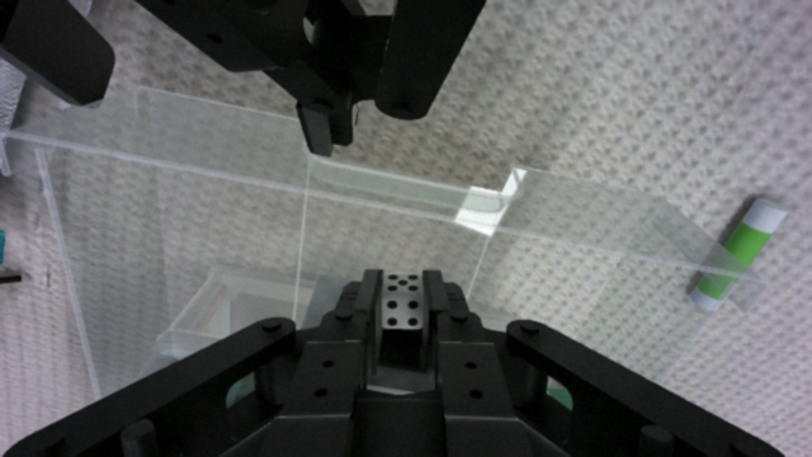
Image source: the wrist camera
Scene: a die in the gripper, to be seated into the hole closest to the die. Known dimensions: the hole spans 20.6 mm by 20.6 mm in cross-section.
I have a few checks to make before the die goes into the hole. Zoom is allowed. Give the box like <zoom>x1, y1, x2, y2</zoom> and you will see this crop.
<zoom>310, 270, 450, 410</zoom>
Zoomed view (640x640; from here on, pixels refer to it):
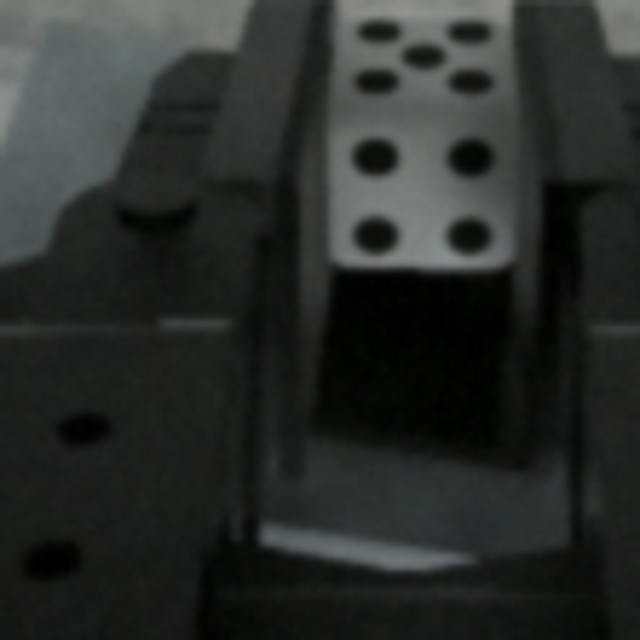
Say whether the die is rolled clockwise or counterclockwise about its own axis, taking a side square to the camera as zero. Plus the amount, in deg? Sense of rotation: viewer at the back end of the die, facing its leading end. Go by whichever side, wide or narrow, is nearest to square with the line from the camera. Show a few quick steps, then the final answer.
Across its leading end, its midline runs from x=331, y=217 to x=514, y=218
Square to the camera, that would run from x=331, y=217 to x=514, y=218
So it's rolled about 0°
Answer: 0 deg
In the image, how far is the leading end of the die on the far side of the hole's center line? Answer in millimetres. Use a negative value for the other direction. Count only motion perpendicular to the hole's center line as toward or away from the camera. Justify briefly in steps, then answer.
Leading end at x=423, y=218, hole at x=406, y=335
Gap along the axis ≈ 7.6 mm
Pushed straight in, it lands at x=404, y=284
Its miss has a component of 48.8 px to the far side
Scale that way ≈ 8.45 px/mm
Offset = 48.8 / 8.45 = 5.8 mm
Answer: +5.8
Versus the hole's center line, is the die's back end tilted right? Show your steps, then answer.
Leading end at x=423, y=218
10 mm back along its center line: x=423, y=117
If it were straight, that would be at x=448, y=126
The difference has a component of 26.6 px left
At about 12.24 px/mm, that's 26.6 / 12.24 = 2.2 mm
Its back end leans asin(2.2 / 10) = 13° that way, so its leading end points right
Answer: No
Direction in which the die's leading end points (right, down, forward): [-0.01, 0.91, 0.42]
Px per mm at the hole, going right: 12.0
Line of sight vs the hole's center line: 46 deg
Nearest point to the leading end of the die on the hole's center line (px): x=425, y=268
